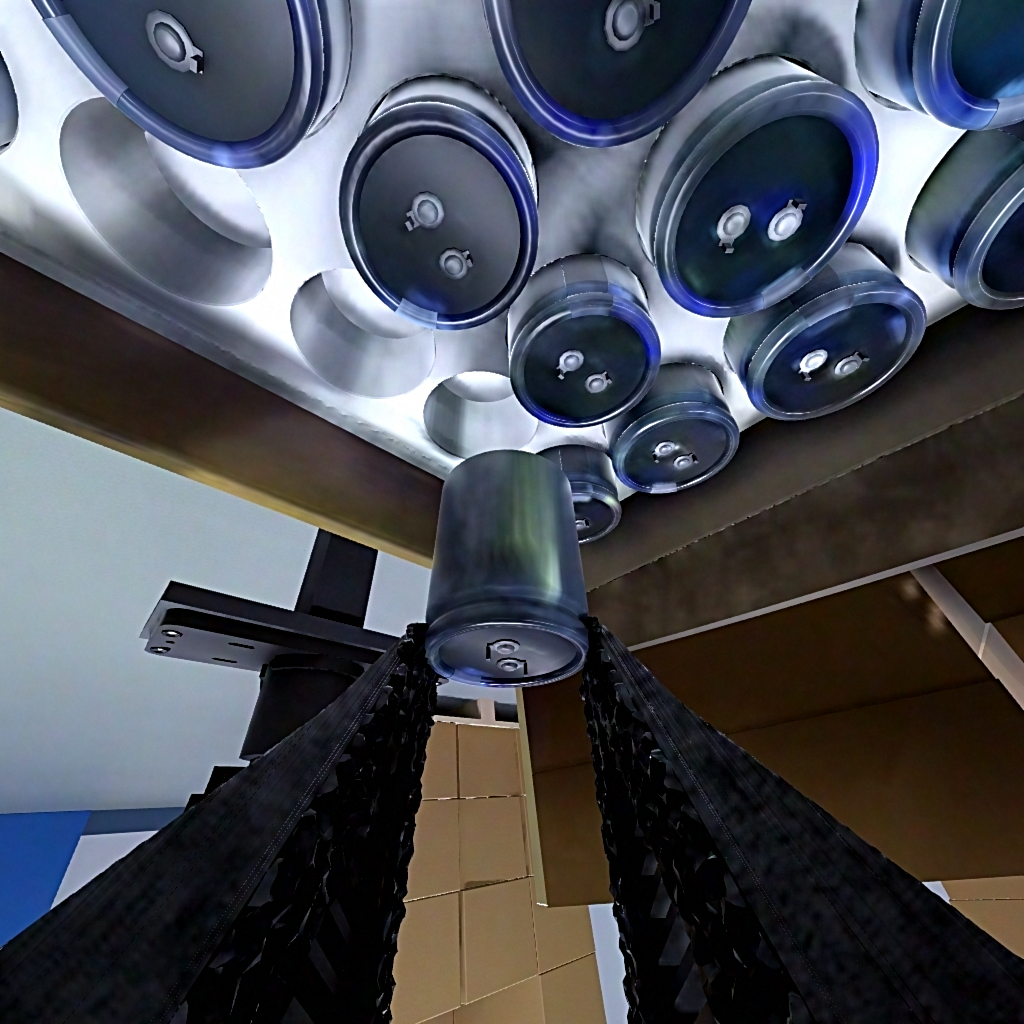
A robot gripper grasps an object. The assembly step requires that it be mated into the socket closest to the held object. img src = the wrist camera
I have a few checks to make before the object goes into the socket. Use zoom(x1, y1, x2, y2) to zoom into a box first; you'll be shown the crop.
zoom(240, 280, 740, 780)
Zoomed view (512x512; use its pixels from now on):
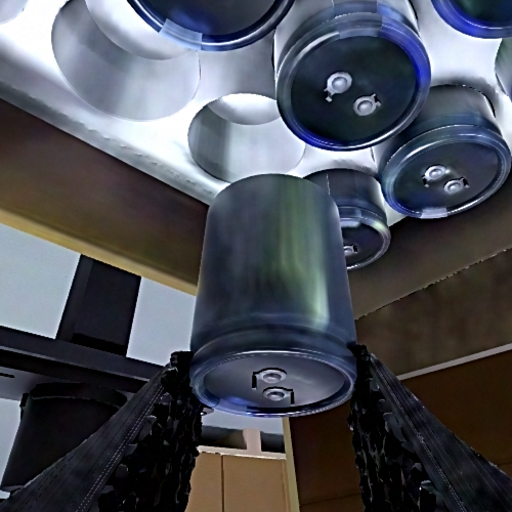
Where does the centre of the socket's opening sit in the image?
x=246, y=144
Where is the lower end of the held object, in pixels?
x=273, y=220
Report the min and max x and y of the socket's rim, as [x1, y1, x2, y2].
[187, 94, 305, 184]
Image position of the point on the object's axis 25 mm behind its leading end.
x=273, y=292
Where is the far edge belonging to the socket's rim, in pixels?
x=247, y=185
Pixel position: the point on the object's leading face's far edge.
x=271, y=260
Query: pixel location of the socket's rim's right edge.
x=305, y=146
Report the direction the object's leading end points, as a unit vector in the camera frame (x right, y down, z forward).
[-0.01, -0.76, 0.65]
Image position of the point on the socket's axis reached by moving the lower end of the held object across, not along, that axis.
x=244, y=220
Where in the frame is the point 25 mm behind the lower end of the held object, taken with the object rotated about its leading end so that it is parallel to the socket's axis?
x=274, y=296
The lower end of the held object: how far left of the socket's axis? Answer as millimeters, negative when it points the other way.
-8.5
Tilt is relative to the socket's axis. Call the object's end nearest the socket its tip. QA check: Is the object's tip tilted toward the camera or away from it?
The tip is tilted 5° away from the camera.
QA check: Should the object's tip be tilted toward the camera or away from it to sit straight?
The tip should be tilted 5° toward the camera.
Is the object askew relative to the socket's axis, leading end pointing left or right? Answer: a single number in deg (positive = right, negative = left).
1
